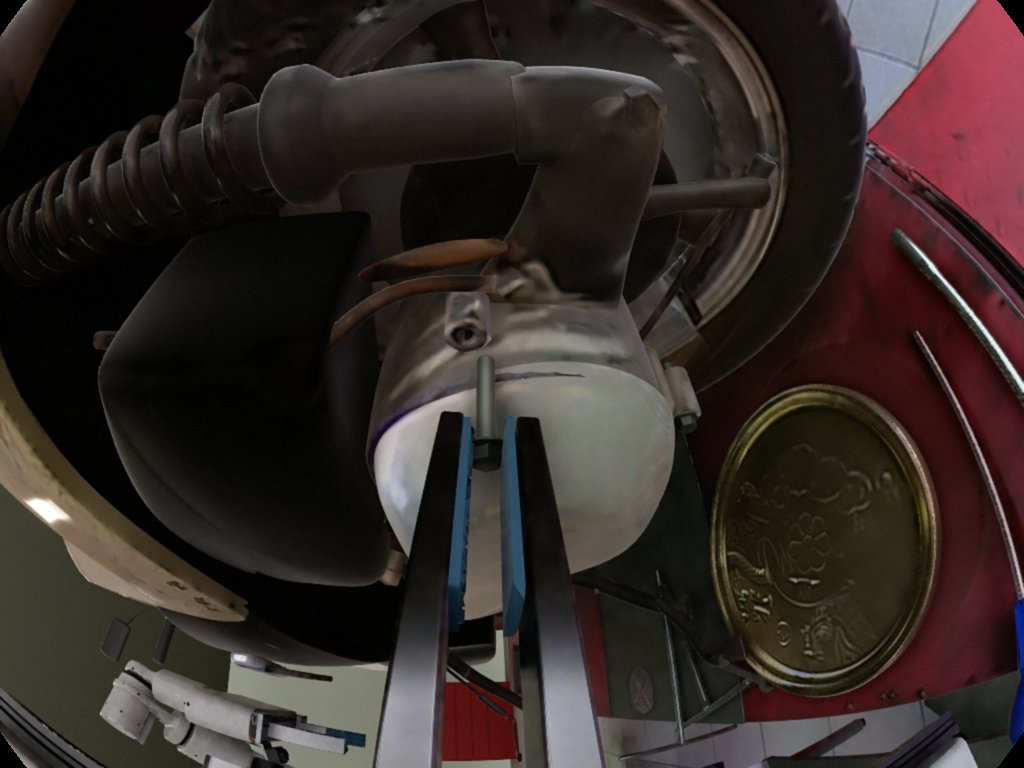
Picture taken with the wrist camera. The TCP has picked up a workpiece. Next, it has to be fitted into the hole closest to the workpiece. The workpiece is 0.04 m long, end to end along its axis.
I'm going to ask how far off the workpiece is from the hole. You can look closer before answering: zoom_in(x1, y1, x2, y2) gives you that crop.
zoom_in(410, 300, 550, 440)
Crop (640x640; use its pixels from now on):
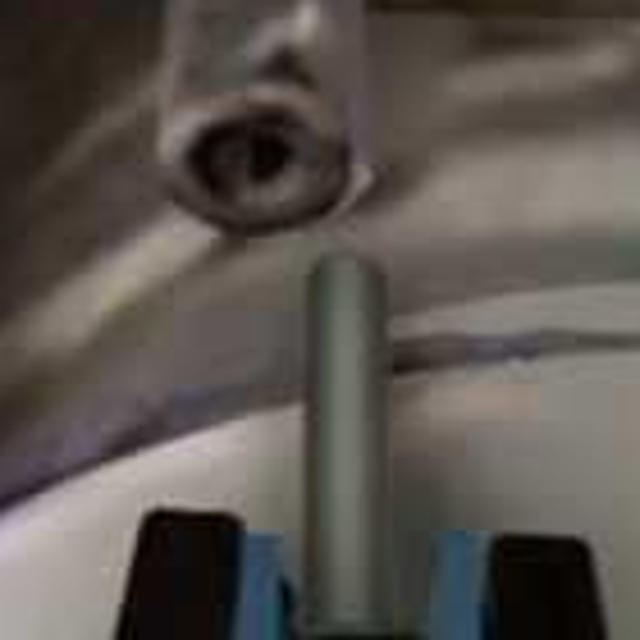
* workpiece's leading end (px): (346, 275)
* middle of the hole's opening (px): (254, 169)
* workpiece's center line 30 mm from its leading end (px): (348, 620)
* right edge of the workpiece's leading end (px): (387, 275)
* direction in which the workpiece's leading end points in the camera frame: [-0.04, -0.77, 0.64]
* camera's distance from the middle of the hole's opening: 14.5 cm
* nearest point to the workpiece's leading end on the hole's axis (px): (252, 236)
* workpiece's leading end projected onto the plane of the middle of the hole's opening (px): (345, 208)
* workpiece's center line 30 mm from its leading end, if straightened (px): (351, 620)

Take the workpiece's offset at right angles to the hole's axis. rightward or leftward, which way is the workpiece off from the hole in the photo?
rightward

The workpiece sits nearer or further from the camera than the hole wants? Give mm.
Further, 4.0 mm.

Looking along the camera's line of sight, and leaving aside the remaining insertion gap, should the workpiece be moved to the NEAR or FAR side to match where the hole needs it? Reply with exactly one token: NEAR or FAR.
NEAR
